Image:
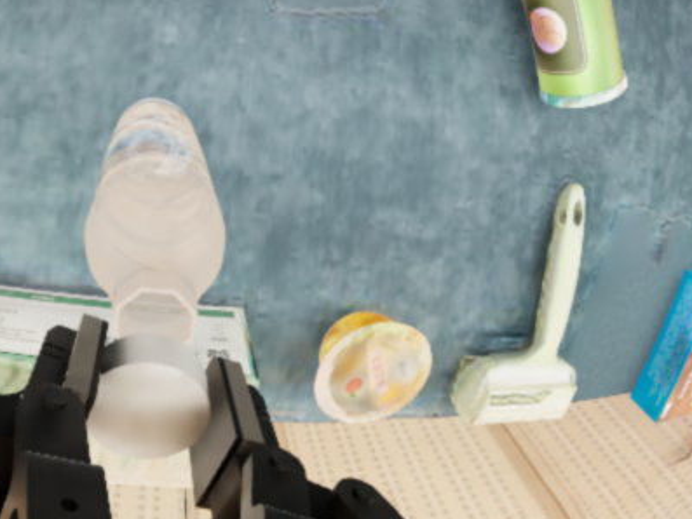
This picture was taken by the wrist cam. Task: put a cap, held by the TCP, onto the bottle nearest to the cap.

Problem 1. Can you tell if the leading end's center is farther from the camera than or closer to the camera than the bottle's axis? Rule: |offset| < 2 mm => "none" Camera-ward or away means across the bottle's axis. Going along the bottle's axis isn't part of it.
farther
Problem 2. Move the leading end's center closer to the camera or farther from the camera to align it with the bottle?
closer
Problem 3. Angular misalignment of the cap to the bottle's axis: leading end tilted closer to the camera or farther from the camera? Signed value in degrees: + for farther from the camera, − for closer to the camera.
2
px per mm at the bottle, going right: 3.5
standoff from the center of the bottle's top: 20.9 mm
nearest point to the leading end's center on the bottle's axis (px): (154, 367)
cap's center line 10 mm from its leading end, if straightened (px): (146, 407)
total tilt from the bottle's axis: 2°
